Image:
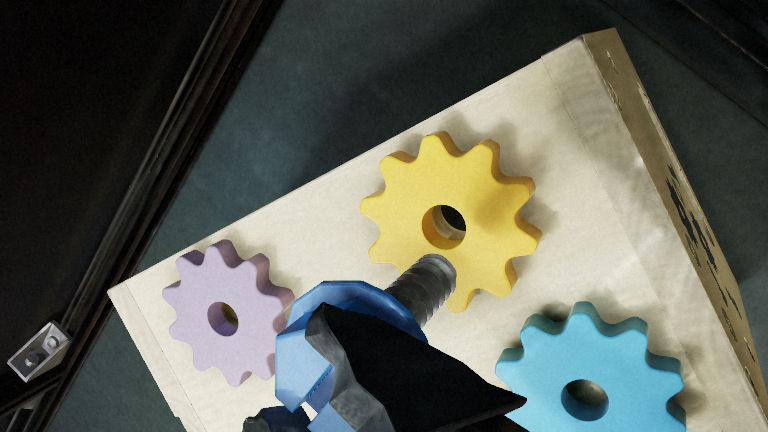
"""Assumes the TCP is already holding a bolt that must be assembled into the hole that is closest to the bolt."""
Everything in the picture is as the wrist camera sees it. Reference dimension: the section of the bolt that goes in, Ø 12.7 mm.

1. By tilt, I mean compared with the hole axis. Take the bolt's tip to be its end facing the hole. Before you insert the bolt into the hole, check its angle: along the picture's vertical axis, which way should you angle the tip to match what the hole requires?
Down
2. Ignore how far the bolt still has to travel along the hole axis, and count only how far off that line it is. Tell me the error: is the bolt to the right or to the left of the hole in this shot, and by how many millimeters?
To the right, 4.2 millimeters
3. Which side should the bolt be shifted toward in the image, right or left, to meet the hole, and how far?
Left, 4.2 mm
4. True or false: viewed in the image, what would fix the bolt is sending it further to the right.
False
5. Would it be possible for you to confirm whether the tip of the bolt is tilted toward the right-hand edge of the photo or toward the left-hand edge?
It is tilted toward the right-hand edge.
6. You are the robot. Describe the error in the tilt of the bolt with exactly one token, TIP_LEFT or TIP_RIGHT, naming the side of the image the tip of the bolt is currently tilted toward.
TIP_RIGHT
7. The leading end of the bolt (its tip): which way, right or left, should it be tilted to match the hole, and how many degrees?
Left, 2.8°
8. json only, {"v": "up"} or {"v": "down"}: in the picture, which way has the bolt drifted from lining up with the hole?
{"v": "down"}
